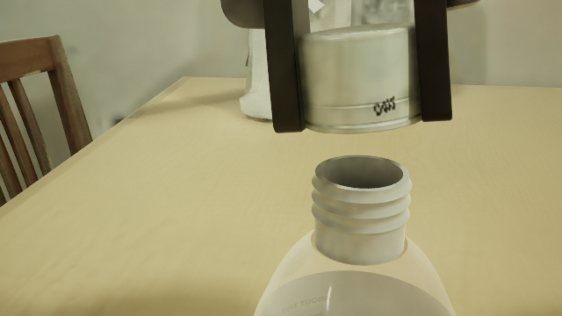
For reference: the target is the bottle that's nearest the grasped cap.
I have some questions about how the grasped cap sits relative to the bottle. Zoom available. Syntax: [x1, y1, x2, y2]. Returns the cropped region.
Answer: [230, 0, 500, 270]
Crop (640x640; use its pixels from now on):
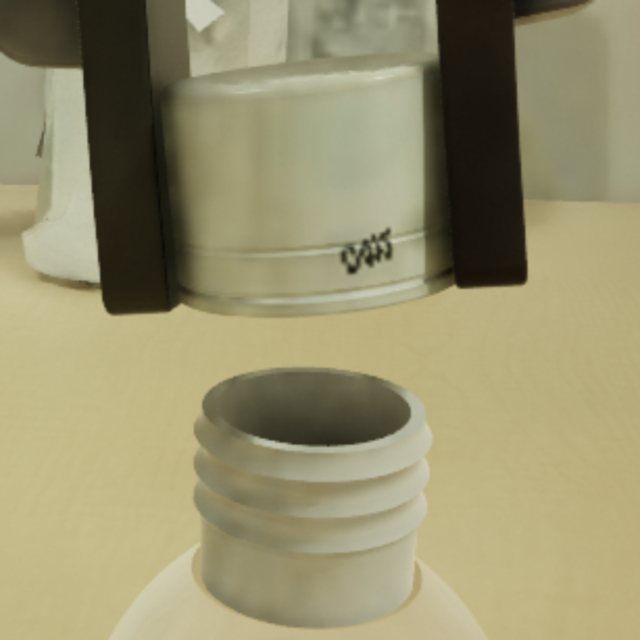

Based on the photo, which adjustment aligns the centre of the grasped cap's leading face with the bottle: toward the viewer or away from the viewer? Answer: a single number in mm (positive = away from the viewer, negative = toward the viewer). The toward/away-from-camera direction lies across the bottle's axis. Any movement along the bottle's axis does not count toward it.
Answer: -3.3

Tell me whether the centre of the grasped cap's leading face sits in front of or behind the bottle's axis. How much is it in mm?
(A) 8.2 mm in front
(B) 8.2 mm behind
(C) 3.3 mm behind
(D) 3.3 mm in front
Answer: C

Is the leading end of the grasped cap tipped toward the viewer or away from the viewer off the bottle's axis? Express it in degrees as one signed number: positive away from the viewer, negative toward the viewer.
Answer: -4

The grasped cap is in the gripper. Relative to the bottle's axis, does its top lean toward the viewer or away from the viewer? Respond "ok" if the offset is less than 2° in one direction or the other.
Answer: away

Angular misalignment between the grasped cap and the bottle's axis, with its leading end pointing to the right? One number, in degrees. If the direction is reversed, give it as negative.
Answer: 7

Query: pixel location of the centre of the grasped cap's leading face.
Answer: (319, 281)

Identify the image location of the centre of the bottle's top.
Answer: (312, 406)

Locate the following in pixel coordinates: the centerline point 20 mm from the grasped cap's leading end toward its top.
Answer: (304, 100)

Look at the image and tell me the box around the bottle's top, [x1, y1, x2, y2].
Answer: [201, 366, 426, 452]

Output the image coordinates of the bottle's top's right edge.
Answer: (427, 411)

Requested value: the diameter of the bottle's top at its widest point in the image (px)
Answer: 226 px

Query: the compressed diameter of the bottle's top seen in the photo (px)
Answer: 86 px

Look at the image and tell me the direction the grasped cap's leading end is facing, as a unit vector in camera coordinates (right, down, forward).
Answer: [0.12, 0.95, 0.27]

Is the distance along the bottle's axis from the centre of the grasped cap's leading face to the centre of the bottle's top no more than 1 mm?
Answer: no

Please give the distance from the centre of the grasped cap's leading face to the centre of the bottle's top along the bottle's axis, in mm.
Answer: 13.7 mm

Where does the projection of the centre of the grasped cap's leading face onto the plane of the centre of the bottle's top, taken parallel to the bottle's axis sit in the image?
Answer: (314, 395)

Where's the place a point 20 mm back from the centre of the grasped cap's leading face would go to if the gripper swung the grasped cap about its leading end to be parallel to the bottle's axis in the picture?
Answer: (327, 101)
